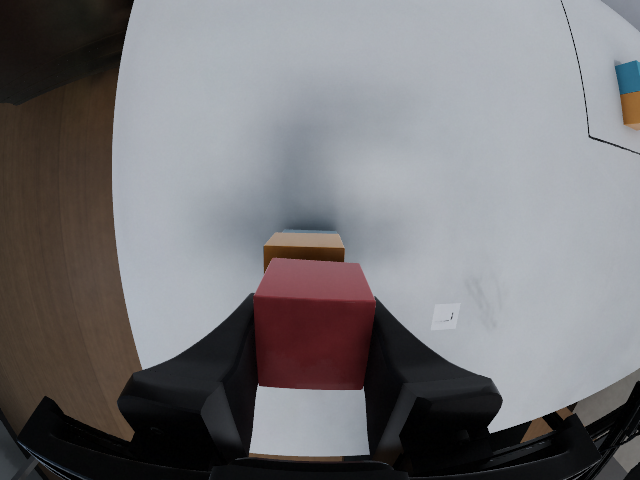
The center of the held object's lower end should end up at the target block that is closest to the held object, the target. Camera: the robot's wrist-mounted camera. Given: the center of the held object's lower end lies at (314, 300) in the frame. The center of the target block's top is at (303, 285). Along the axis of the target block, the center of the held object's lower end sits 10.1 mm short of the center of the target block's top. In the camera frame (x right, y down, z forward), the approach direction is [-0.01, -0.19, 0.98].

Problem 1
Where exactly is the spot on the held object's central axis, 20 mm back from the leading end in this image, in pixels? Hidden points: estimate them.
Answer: (313, 321)
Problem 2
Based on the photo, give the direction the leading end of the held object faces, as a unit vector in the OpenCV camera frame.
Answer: [-0.01, -0.24, 0.97]
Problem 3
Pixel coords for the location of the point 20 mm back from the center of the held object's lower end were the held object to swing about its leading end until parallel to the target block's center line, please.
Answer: (313, 319)
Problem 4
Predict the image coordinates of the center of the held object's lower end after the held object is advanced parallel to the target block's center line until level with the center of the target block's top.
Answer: (314, 292)
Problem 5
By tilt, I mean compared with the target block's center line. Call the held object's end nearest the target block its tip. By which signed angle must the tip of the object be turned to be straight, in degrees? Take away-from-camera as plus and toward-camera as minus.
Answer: +3°
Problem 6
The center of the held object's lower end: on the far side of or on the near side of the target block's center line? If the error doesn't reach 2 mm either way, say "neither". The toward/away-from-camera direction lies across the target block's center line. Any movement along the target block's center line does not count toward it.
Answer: far side
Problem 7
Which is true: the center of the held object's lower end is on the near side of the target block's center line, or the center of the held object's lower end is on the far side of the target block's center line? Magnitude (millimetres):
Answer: 3 mm to the far side
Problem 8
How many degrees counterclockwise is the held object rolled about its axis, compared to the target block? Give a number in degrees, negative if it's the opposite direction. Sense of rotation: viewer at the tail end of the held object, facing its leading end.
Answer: -1
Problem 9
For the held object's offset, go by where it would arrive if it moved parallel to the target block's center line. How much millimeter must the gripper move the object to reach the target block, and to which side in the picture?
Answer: 6 mm to the left
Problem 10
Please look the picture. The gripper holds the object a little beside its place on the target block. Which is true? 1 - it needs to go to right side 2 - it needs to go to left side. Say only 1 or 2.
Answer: 2
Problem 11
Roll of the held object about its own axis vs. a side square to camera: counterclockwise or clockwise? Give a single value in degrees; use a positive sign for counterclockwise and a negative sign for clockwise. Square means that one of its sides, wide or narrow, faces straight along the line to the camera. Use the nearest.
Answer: -1
